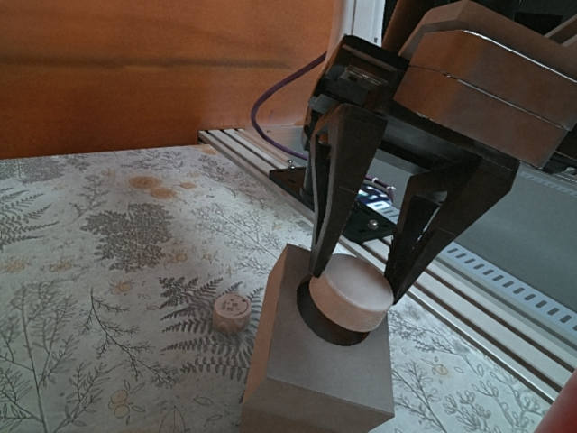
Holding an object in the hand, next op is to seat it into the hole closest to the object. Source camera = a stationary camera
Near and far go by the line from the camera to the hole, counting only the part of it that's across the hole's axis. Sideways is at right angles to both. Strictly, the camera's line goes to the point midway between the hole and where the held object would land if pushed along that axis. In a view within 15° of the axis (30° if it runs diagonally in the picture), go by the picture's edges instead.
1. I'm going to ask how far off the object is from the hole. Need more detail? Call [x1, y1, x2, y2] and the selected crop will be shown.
[250, 220, 430, 400]
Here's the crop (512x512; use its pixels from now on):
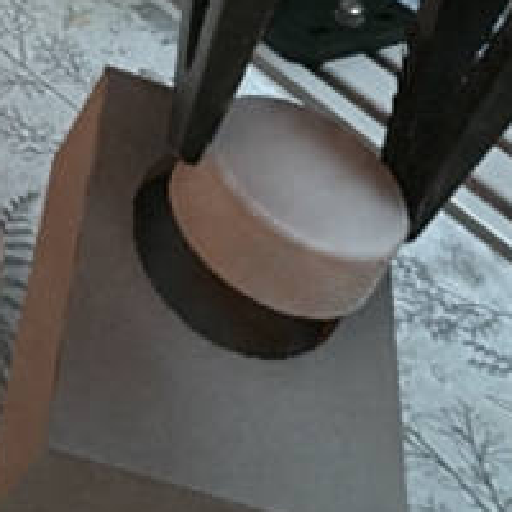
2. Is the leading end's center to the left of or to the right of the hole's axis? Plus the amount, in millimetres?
Right, 1.7 mm
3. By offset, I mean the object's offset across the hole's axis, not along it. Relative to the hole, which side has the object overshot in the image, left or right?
Right
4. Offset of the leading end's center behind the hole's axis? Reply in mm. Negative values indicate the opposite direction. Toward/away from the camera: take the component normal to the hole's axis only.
+3.8
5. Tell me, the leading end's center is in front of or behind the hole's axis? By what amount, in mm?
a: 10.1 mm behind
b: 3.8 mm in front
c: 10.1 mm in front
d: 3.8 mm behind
d
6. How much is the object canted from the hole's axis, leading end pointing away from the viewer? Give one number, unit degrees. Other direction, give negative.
-11
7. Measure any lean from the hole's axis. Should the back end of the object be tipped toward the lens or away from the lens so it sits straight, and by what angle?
Toward the lens, 11°
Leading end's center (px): [272, 226]
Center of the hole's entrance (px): [243, 244]
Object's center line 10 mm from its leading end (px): [298, 186]
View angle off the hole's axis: 41°
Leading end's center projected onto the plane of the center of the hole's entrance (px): [260, 238]
